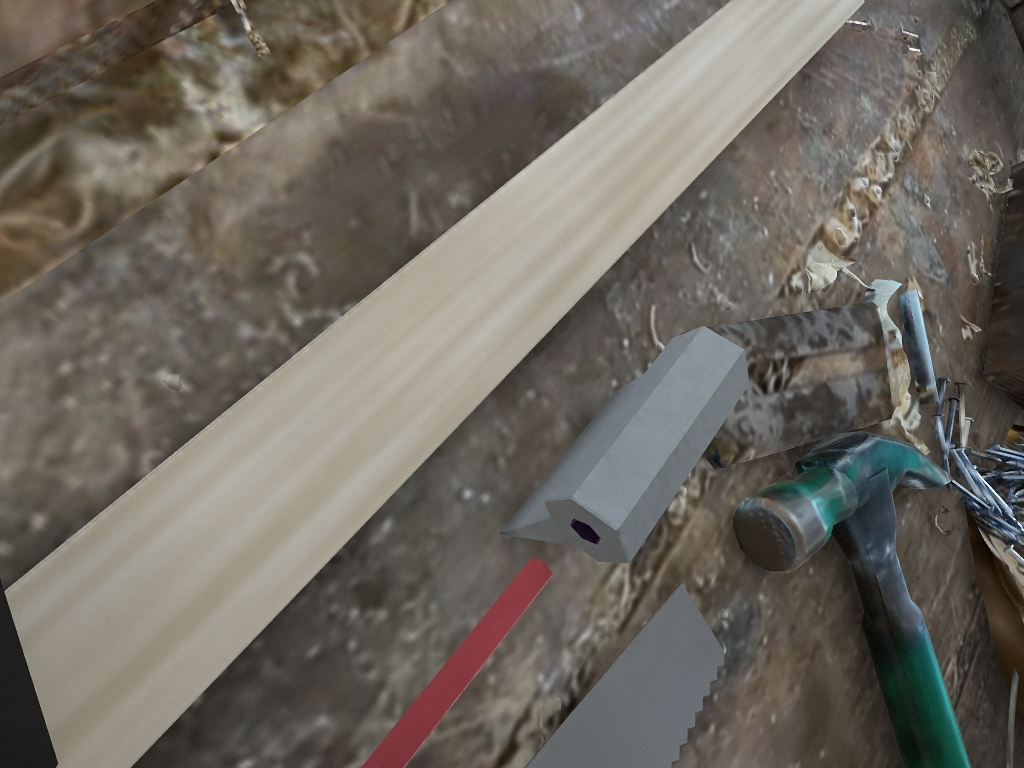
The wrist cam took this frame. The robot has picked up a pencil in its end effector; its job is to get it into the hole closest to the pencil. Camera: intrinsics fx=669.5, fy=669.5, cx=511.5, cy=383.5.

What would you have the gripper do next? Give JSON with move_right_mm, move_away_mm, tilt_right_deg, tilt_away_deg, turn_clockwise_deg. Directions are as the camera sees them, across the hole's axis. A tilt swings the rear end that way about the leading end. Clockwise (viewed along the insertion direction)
{"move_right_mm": 2.8, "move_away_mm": -1.7, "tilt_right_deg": 1, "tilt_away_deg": 8, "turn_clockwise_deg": 0}
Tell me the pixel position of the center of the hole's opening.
(585, 531)
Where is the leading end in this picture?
(540, 568)
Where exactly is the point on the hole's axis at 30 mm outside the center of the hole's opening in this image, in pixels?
(496, 652)
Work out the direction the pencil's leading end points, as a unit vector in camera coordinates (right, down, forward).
[0.59, -0.55, 0.59]
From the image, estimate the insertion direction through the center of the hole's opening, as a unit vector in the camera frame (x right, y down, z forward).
[0.60, -0.64, 0.48]
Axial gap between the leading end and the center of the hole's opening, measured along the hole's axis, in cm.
1.15 cm
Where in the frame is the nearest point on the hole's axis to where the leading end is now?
(553, 575)
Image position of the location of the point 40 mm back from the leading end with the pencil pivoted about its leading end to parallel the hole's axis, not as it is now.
(406, 747)
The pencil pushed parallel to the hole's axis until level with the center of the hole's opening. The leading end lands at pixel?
(572, 525)
